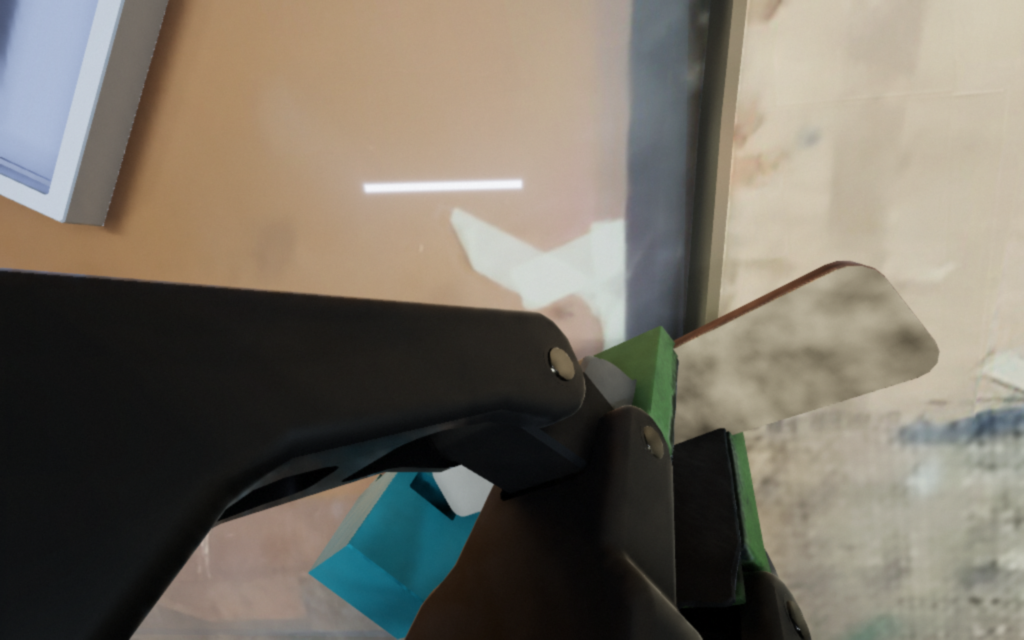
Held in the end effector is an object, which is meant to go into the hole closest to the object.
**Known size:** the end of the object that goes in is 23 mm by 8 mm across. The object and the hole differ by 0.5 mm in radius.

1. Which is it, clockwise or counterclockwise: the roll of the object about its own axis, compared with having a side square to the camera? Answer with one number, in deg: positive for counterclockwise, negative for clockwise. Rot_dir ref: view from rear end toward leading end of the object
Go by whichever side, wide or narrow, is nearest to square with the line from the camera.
+17.5
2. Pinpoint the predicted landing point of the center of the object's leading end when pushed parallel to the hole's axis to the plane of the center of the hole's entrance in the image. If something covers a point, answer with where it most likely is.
(436, 495)
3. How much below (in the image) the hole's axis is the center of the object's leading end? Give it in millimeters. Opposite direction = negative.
+0.5
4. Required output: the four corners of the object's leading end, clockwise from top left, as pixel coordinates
(429, 472), (442, 461), (467, 503), (454, 516)
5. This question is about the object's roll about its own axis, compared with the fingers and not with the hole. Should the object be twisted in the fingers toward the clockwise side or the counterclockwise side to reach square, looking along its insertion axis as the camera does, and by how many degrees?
the counterclockwise side, 11.5 degrees
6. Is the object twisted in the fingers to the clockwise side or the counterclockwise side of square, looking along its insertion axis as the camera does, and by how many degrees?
the clockwise side, 11.5 degrees
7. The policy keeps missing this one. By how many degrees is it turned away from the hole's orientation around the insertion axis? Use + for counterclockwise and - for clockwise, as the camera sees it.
-18.6°
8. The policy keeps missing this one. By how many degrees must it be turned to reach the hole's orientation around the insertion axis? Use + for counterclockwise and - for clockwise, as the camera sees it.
18.6°
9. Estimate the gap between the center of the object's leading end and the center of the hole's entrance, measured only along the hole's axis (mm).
9.8 mm
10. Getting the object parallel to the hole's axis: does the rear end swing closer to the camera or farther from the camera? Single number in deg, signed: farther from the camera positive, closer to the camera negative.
-1.3
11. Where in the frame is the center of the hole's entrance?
(436, 494)
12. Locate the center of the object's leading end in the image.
(448, 488)
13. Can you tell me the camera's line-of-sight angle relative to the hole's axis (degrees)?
32.1°
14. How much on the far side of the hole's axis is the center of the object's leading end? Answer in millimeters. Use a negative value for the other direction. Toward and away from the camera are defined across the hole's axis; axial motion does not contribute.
0.0
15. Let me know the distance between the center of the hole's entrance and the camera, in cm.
17.2 cm
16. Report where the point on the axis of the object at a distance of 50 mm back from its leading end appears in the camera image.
(533, 453)
